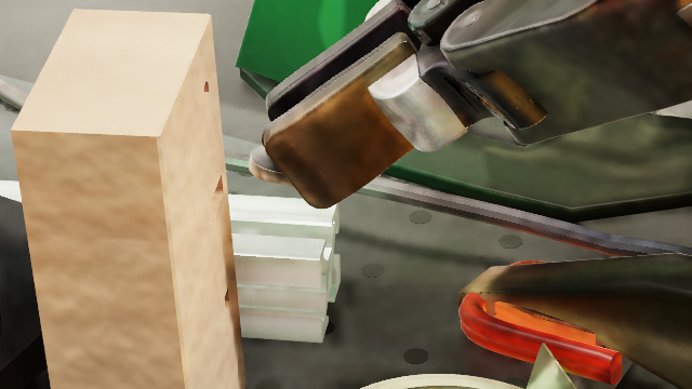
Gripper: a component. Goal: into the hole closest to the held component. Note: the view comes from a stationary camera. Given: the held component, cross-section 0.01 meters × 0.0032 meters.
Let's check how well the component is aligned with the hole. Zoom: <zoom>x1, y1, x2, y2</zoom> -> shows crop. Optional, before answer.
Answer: <zoom>120, 90, 320, 290</zoom>
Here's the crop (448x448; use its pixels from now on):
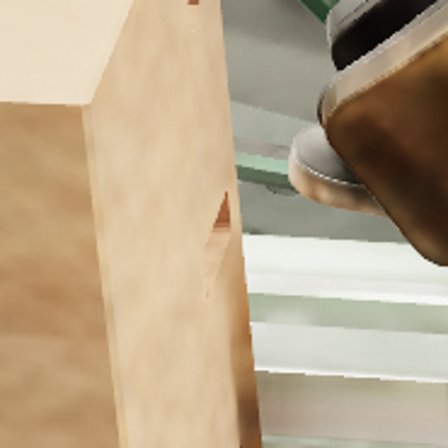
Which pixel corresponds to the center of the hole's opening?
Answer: (216, 244)
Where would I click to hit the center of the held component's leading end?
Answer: (290, 157)
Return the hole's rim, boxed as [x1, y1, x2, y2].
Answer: [201, 188, 231, 302]
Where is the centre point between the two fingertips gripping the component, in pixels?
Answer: (382, 146)
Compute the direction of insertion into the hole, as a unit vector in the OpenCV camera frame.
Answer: [-0.99, -0.05, 0.16]
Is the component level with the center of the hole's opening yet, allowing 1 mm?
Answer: No
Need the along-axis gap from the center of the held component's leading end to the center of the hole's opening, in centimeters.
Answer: 0.72
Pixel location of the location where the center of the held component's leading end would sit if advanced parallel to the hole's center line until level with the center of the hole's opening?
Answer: (215, 154)
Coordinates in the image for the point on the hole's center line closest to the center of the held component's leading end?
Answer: (290, 248)
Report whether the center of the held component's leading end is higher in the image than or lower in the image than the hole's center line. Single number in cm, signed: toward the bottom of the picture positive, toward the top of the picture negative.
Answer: -0.86
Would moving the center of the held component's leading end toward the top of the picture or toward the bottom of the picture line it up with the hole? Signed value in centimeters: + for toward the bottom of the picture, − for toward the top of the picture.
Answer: 0.86
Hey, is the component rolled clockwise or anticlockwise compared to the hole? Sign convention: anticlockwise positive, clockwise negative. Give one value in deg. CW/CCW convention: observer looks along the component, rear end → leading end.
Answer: -1
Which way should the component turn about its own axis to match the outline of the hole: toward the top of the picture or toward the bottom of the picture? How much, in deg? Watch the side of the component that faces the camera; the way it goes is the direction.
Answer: 1° down
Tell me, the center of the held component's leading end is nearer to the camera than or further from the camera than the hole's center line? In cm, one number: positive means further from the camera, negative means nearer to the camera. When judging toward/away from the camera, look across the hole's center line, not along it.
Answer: -0.23
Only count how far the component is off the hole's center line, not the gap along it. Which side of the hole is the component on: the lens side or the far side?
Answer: the lens side
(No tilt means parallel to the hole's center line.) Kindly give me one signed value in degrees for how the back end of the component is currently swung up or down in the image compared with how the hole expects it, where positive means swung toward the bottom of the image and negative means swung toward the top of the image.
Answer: +8°
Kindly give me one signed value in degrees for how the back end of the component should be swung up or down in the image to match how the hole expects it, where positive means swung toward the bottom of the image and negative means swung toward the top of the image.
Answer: -8°
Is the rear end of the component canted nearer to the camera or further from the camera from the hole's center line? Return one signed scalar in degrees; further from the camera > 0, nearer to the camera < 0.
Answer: 19
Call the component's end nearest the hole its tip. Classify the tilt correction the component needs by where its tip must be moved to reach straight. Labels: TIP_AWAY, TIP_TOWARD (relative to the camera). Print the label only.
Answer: TIP_AWAY
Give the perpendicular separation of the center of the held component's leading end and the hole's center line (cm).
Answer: 0.89
